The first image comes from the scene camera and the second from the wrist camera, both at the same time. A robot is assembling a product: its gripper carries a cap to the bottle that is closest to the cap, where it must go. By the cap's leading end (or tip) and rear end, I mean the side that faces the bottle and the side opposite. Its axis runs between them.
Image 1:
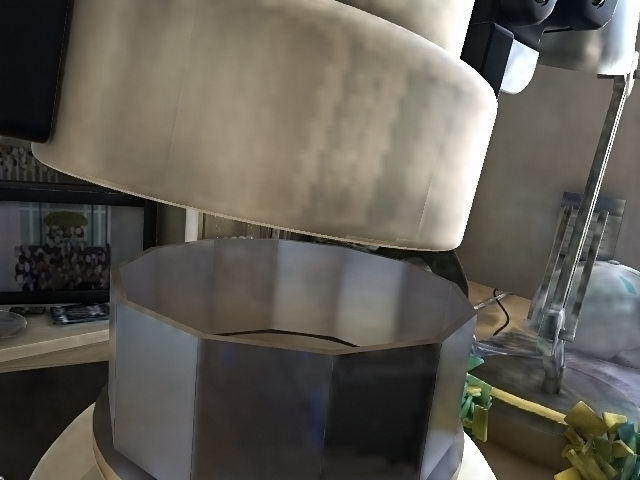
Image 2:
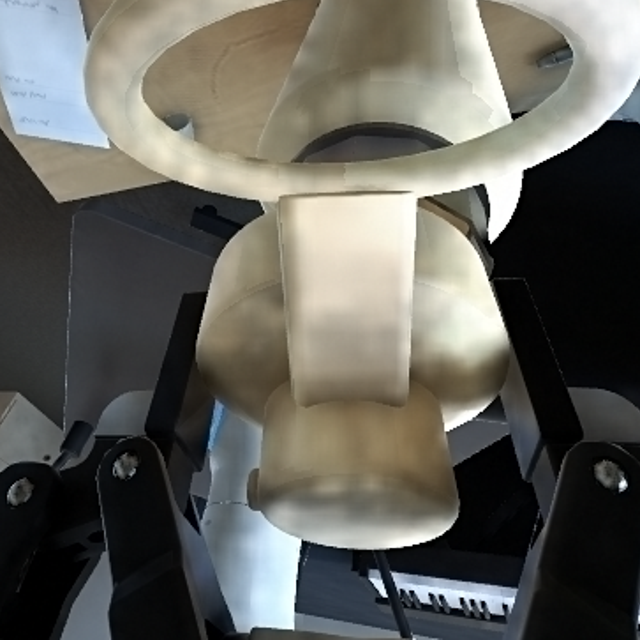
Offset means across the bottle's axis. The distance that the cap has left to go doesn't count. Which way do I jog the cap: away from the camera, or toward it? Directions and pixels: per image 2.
away

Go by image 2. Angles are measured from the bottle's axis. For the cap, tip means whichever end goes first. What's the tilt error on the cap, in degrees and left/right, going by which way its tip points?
8° left

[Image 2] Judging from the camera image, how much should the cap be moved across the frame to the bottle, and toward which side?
7.0 mm toward the right
